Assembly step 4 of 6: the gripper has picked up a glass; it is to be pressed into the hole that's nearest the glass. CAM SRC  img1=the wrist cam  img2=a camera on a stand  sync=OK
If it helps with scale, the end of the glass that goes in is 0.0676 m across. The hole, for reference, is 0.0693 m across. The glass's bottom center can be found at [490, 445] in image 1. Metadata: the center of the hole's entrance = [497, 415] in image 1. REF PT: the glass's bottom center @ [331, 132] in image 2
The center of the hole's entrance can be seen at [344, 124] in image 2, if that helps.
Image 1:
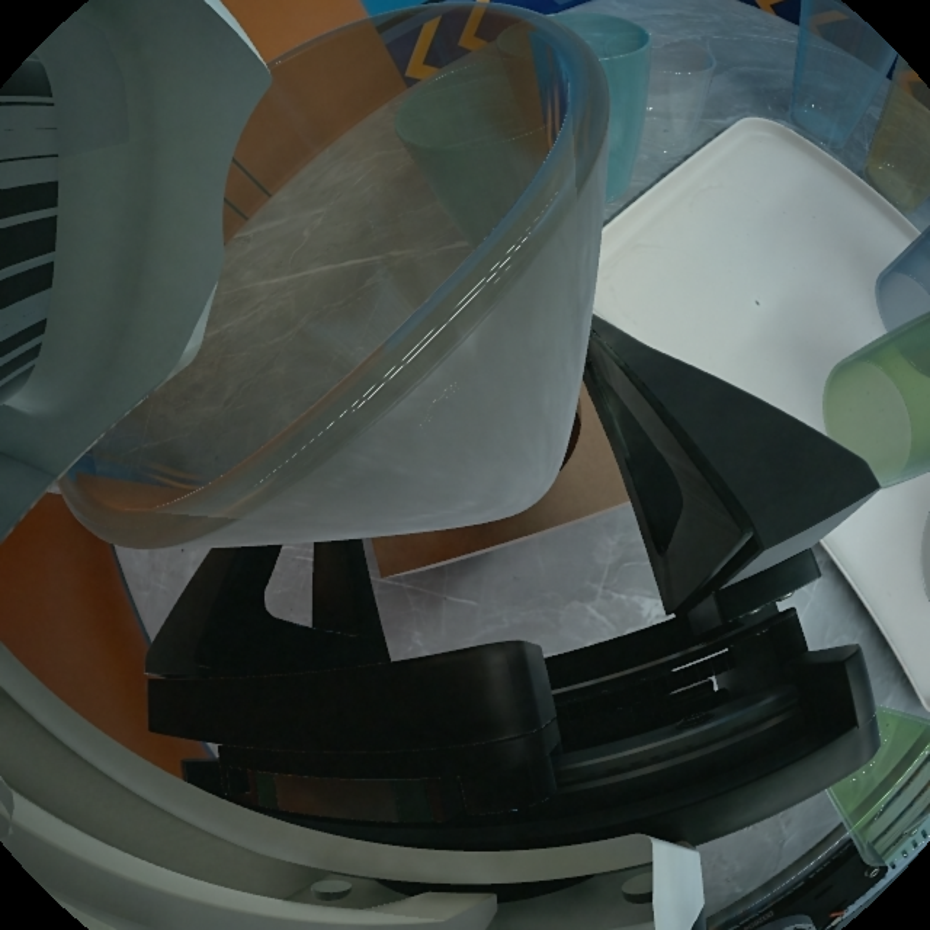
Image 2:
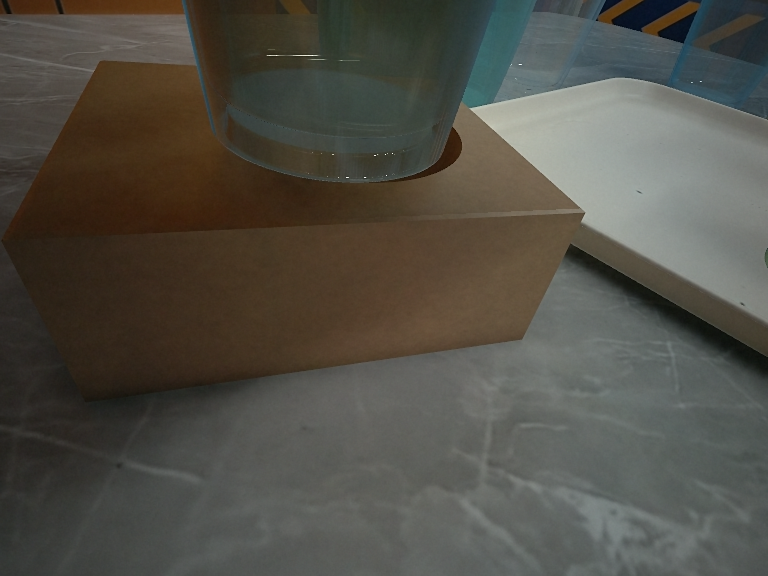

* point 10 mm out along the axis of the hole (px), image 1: [491, 408]
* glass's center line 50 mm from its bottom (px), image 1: [452, 404]
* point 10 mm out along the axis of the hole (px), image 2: [347, 88]
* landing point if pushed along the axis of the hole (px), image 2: [331, 140]
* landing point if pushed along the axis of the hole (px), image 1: [491, 446]

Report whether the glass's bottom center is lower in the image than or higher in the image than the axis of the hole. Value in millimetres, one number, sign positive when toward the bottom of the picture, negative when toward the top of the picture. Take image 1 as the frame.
12.9

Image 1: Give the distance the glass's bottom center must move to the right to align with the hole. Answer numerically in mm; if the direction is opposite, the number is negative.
2.7

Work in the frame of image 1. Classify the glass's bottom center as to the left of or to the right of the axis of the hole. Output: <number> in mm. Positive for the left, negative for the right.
2.7

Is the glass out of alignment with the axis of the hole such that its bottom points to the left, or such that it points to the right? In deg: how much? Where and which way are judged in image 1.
0°

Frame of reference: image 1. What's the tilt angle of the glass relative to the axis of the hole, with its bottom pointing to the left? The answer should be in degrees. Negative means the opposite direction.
0

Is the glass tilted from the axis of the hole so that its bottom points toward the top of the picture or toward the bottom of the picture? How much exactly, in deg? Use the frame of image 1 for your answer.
down, 1°

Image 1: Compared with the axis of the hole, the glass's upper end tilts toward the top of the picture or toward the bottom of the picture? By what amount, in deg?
up, 1°
